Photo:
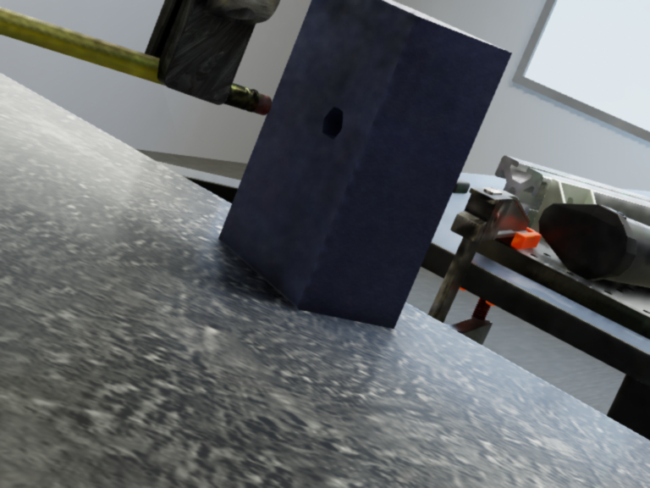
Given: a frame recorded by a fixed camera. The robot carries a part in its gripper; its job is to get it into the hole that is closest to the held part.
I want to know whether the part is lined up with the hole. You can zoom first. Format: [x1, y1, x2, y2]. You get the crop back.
[230, 10, 390, 170]
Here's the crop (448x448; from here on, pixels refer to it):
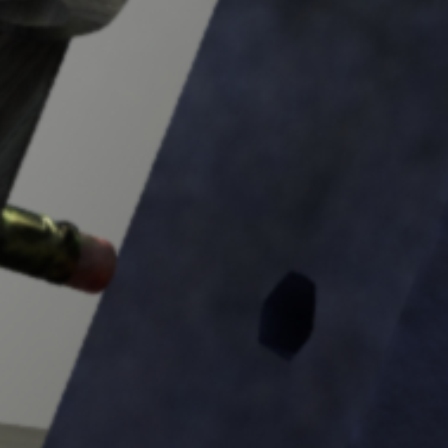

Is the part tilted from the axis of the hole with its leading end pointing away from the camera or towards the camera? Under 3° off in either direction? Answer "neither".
neither

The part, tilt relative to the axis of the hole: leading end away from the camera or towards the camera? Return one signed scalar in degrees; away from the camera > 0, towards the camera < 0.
0

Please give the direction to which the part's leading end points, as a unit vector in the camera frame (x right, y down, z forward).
[0.79, 0.20, 0.58]

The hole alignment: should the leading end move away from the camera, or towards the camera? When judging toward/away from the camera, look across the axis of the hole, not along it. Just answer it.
Towards

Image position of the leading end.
[103, 268]

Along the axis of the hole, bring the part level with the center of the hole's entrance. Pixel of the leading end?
[228, 307]

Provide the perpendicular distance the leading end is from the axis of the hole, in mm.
11.5 mm
